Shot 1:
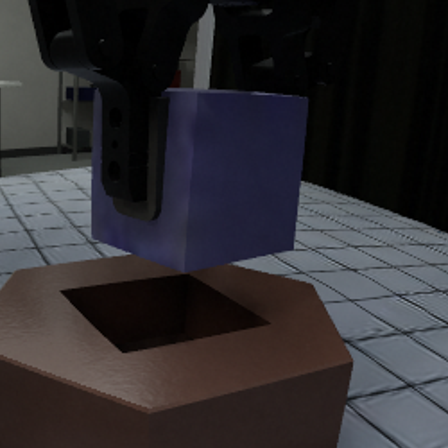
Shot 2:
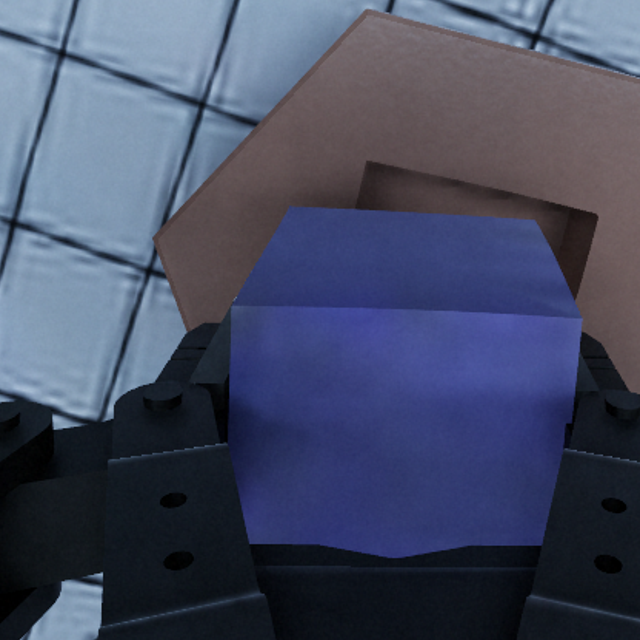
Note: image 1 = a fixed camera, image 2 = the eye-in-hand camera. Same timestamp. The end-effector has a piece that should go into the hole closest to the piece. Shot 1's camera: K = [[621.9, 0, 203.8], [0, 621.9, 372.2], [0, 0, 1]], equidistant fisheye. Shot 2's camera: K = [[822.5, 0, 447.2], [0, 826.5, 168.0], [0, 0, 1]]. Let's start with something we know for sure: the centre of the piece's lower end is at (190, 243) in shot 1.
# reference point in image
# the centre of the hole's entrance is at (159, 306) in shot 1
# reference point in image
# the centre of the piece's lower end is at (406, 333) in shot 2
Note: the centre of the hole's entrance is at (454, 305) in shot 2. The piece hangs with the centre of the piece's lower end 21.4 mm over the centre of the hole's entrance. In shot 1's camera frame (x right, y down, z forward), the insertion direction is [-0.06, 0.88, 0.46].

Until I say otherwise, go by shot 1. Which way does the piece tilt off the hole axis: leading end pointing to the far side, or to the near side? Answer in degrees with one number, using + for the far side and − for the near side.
-1.5
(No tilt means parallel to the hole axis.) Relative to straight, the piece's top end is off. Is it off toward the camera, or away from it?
away
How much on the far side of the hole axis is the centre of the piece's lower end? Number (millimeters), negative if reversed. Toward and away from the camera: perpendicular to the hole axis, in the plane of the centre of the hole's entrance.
6.3
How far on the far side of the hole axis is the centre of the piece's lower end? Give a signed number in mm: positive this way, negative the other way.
6.3
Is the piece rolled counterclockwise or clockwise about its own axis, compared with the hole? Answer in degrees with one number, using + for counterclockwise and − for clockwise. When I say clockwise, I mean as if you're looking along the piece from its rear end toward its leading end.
10.1
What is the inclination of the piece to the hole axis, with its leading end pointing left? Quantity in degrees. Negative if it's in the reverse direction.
-1.5
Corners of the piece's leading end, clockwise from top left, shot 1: (90, 239), (195, 221), (293, 250), (183, 273)
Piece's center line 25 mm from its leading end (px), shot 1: (193, 171)
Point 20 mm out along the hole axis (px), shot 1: (161, 250)
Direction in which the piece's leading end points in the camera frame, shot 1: [-0.04, 0.90, 0.44]
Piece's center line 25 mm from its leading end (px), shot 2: (407, 393)
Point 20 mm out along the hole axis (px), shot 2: (460, 339)
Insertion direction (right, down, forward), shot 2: [-0.06, -0.19, 0.98]
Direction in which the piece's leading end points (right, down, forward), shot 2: [-0.06, -0.22, 0.97]
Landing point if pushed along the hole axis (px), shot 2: (405, 297)
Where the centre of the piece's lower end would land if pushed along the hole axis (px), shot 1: (187, 301)
